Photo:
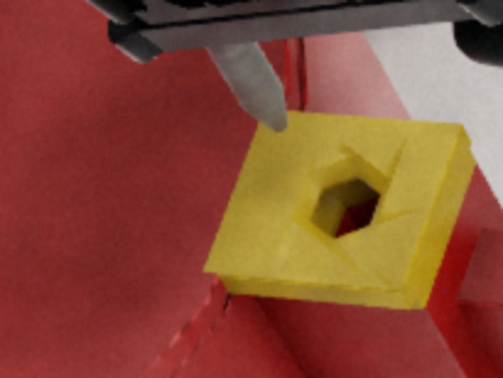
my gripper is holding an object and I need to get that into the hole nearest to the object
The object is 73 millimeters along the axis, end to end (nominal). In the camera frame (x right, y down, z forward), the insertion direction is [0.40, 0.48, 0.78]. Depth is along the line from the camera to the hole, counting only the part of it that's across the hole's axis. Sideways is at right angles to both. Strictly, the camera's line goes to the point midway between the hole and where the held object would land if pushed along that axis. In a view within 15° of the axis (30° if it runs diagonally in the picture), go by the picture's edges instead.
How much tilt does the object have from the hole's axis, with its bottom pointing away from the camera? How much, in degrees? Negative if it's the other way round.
0
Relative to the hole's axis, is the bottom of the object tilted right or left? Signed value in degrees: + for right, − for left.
0
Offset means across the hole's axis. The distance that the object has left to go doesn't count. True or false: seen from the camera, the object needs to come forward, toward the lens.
True
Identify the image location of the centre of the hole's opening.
(340,199)
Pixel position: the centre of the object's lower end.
(280,127)
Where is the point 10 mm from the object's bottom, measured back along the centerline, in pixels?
(241,62)
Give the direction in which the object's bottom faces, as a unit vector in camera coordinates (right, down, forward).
[0.40, 0.48, 0.78]
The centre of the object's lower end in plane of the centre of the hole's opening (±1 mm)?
No
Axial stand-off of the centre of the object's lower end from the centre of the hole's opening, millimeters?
8.5 mm
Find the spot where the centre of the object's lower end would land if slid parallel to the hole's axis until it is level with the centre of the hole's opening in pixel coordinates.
(313,181)
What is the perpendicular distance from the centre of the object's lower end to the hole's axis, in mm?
3.7
